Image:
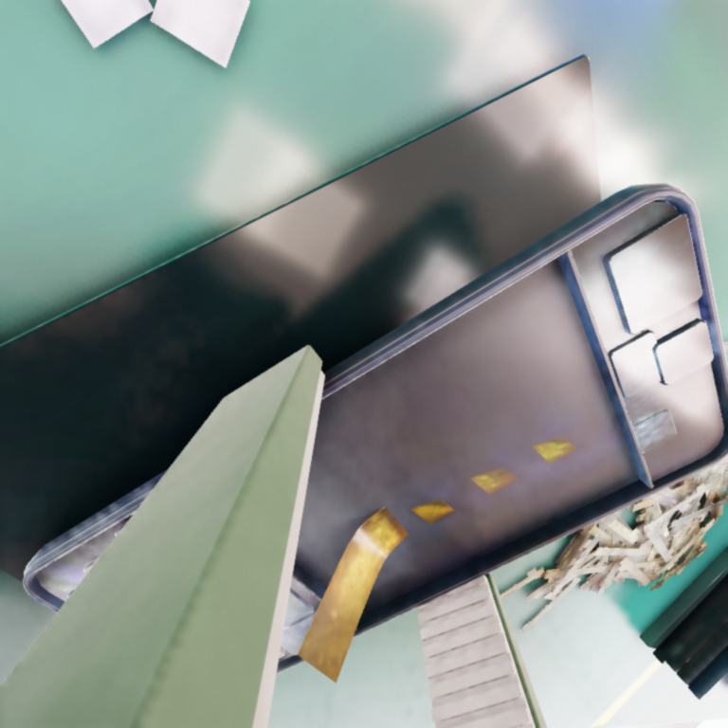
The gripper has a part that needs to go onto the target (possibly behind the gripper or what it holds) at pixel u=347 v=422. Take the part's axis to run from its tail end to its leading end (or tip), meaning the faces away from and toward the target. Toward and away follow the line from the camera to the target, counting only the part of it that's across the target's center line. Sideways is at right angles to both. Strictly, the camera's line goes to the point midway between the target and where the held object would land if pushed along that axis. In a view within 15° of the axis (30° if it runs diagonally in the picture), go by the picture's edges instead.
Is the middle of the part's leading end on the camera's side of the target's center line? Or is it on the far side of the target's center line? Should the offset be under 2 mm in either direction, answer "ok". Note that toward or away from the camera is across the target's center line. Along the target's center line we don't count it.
Far side
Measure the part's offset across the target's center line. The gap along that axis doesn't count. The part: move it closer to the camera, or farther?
Closer
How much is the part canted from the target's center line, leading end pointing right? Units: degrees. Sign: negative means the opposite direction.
+11.9
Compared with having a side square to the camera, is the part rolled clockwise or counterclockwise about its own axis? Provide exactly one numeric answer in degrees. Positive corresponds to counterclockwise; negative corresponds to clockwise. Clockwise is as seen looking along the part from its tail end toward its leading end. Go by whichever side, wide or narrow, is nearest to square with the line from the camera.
+23.9
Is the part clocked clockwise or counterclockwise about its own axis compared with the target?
Counterclockwise
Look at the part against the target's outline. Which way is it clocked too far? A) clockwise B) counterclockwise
B
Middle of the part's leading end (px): [378, 494]
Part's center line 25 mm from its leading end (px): [393, 586]
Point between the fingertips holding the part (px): [378, 482]
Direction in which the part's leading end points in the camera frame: [-0.09, -0.41, 0.91]
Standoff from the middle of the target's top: 21.7 mm
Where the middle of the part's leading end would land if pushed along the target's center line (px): [355, 447]
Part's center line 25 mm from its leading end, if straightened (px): [419, 580]
